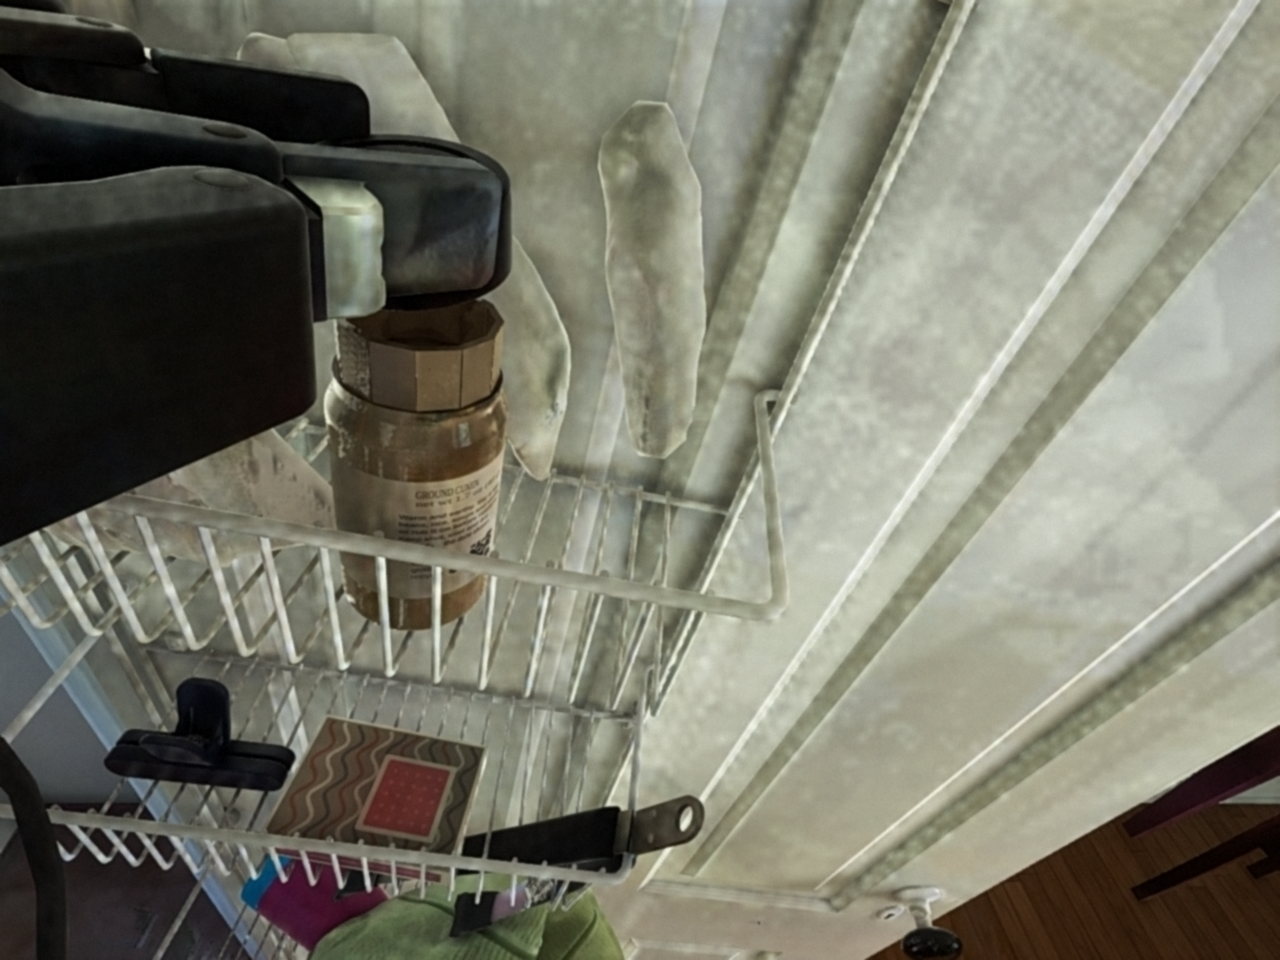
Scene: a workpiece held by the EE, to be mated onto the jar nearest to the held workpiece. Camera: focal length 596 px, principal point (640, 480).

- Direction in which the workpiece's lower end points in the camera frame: [-0.12, 0.68, 0.73]
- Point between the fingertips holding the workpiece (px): (430, 179)
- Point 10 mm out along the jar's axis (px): (421, 270)

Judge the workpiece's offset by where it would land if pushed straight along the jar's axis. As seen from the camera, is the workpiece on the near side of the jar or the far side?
near

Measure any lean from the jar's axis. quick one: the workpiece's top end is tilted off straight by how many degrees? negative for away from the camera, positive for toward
+6°

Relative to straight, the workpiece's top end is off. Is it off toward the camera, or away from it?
toward
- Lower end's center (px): (411, 258)

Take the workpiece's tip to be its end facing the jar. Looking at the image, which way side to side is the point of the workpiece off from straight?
Right

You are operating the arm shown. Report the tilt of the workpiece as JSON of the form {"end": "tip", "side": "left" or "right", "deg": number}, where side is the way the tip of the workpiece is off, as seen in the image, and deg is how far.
{"end": "tip", "side": "right", "deg": 8}
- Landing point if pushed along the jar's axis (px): (412, 313)
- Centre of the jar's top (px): (421, 311)
